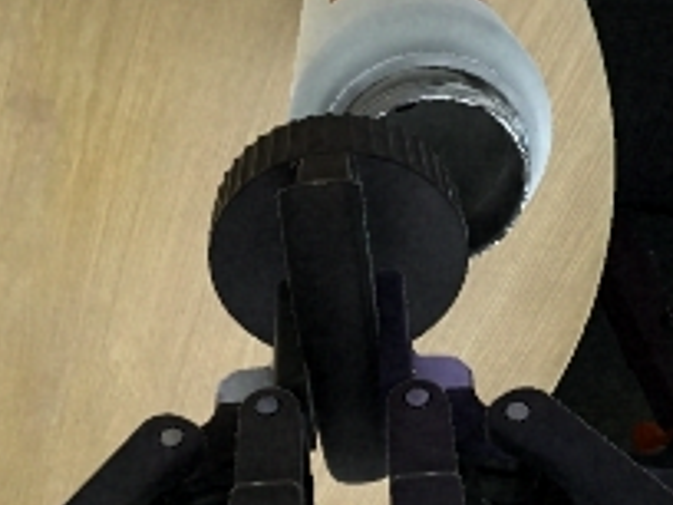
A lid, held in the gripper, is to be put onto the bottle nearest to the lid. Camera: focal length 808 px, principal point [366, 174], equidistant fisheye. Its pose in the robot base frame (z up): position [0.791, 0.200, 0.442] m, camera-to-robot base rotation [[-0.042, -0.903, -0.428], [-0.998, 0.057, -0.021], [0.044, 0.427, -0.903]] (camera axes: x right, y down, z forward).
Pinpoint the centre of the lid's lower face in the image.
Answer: [337, 222]
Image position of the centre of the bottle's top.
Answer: [435, 186]
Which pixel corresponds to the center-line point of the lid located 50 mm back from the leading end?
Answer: [343, 346]
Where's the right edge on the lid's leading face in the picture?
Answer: [460, 204]
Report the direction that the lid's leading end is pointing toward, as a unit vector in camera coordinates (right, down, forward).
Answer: [-0.06, -0.52, 0.86]
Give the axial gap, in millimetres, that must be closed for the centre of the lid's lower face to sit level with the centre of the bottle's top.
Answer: 15.0 mm
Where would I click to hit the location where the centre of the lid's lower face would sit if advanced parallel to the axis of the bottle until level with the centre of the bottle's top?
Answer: [336, 198]
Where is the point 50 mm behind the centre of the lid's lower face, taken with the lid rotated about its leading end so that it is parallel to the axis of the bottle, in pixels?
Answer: [339, 329]
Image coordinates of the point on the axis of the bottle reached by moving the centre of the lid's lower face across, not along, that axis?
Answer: [441, 209]
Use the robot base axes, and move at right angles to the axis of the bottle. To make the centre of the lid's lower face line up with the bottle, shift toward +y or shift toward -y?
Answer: -y
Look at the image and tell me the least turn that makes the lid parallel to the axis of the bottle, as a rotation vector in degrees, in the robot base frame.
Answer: [0, 6, 0]
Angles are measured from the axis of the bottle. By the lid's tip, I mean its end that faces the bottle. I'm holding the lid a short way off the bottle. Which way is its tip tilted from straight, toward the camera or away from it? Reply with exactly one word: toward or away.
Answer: toward
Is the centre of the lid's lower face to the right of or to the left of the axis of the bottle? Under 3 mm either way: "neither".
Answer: Left
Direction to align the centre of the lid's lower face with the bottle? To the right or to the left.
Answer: Right
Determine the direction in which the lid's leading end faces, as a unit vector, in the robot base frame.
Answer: [0.10, 0.01, -0.99]
